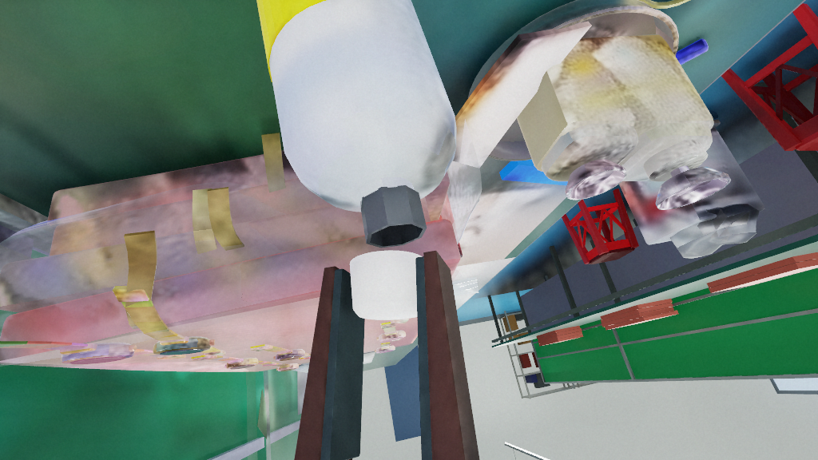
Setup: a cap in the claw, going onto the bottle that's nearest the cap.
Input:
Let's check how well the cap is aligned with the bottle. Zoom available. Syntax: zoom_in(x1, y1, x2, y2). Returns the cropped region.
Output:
zoom_in(320, 210, 450, 340)
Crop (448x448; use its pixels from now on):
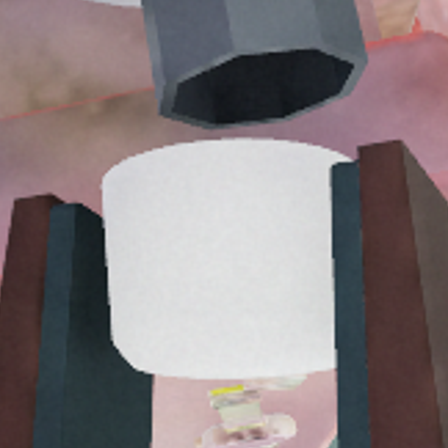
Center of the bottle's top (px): x=261, y=89
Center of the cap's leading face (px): x=233, y=183
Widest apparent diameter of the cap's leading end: 260 px
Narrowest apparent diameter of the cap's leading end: 80 px
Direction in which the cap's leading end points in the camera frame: [-0.05, -0.92, 0.39]
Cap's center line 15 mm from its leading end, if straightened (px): x=257, y=318
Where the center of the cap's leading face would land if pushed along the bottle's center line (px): x=220, y=111
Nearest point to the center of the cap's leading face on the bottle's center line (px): x=275, y=162
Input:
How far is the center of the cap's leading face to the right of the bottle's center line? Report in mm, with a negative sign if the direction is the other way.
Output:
-5
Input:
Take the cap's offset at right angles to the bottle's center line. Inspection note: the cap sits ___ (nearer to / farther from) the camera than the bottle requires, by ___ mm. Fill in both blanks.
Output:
Farther from, 4 mm
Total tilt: 8°
